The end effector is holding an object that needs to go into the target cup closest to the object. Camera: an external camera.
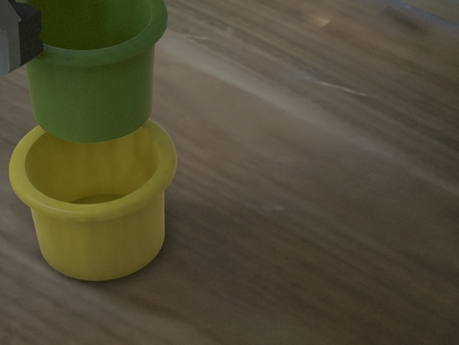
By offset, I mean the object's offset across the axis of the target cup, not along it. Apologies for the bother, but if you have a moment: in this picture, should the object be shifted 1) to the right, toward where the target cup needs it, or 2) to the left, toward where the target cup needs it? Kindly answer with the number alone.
2
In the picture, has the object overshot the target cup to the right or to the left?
It has overshot to the right.
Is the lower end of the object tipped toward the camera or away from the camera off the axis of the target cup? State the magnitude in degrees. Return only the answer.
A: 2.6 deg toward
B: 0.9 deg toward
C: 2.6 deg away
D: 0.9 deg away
A
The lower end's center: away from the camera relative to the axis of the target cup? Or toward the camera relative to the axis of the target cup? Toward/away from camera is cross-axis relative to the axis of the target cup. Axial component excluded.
Away
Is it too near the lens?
No
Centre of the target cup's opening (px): (92, 158)
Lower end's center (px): (93, 108)
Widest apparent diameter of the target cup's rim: 136 px
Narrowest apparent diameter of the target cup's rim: 86 px
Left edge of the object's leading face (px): (32, 113)
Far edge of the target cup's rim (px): (87, 116)
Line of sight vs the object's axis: 54.8 deg
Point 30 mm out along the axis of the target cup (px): (83, 85)
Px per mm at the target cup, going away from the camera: 1.9
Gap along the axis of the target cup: 13 mm
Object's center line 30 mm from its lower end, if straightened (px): (83, 33)
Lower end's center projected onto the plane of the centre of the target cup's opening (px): (96, 139)
